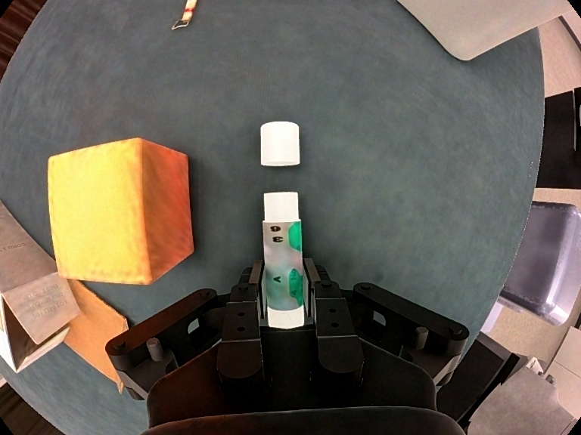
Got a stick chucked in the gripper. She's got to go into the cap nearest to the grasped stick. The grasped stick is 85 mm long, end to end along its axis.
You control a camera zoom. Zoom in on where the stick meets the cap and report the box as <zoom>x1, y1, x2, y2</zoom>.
<zoom>170, 120, 380, 330</zoom>
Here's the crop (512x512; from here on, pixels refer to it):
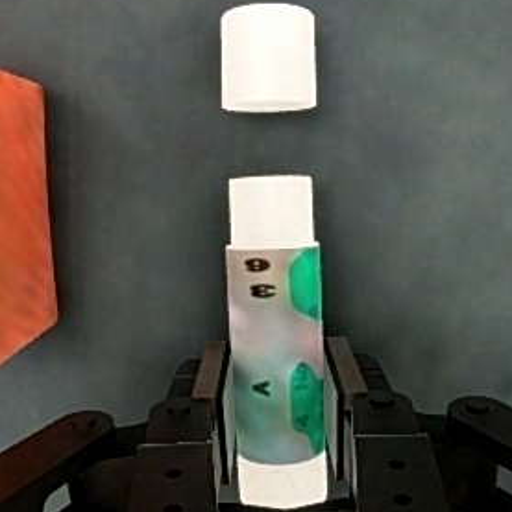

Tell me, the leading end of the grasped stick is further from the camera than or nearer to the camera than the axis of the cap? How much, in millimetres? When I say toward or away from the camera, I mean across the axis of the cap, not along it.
Can't tell exactly from this view: somewhere between 8.0 mm nearer and 9.0 mm further. I'd look again from closer, or from another side.

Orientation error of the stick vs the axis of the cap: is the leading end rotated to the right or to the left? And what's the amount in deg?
left, 1°
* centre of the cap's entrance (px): (269, 106)
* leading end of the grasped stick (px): (270, 178)
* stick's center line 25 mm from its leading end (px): (273, 279)
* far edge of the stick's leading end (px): (270, 181)
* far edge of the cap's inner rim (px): (269, 111)
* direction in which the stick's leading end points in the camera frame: [-0.04, -1.00, -0.04]
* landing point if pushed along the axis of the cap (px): (268, 105)
